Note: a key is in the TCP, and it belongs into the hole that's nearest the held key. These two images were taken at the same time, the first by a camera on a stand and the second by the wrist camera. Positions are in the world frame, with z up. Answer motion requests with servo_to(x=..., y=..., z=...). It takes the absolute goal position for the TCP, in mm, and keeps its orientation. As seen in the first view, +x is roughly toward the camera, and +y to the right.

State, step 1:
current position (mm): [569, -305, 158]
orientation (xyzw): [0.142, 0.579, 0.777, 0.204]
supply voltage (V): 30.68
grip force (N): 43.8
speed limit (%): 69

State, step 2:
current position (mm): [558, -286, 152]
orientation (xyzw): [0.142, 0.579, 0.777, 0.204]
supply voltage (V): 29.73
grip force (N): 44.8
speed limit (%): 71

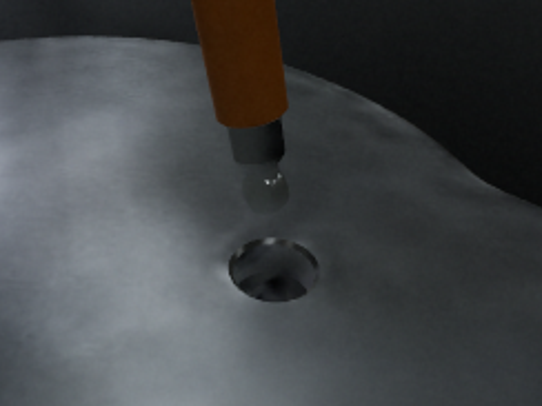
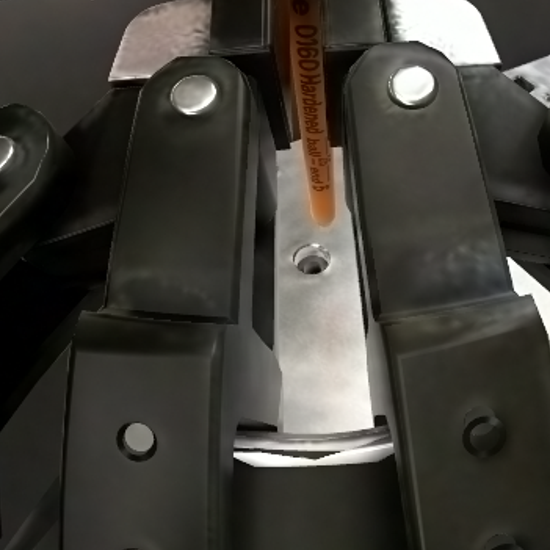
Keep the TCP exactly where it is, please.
servo_to(x=558, y=-286, z=152)

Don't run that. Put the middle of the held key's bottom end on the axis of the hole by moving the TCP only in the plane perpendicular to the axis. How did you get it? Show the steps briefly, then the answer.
Now at [558, -286, 152]
Move by [-6, 1, 0]
x: 558 - 6 = 552
y: -286 + 1 = -285
z: 152 + 0 = 152
Final answer: servo_to(x=552, y=-285, z=152)

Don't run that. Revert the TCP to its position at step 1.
servo_to(x=569, y=-305, z=158)
